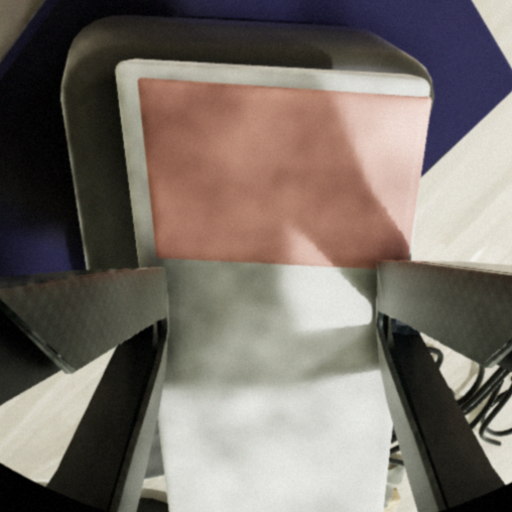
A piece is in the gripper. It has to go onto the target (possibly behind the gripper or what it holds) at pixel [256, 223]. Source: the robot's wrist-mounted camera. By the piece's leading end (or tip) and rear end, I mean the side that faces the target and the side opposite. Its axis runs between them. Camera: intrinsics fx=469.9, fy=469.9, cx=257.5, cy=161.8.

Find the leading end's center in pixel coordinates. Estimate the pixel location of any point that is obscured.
x=280, y=305
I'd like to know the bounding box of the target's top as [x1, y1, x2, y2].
[63, 56, 447, 356]
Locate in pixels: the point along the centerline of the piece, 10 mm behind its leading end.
x=282, y=335
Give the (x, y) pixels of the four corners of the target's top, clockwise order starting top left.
x=63, y=56, x=447, y=60, x=368, y=320, x=102, y=356
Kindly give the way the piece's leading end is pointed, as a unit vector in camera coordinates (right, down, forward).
[0.02, -0.26, 0.97]
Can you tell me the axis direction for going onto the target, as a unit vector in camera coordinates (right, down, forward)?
[-0.22, -0.52, 0.83]
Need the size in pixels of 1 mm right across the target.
4.0
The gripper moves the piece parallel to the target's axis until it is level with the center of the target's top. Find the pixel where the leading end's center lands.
x=253, y=224
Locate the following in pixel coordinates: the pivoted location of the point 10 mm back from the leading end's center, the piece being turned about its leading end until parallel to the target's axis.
x=295, y=347
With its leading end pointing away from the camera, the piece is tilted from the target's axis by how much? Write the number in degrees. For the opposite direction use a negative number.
+20
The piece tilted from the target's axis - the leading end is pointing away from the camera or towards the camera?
Away
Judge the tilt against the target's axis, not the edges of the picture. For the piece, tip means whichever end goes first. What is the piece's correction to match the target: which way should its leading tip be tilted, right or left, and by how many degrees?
Left, 9 degrees
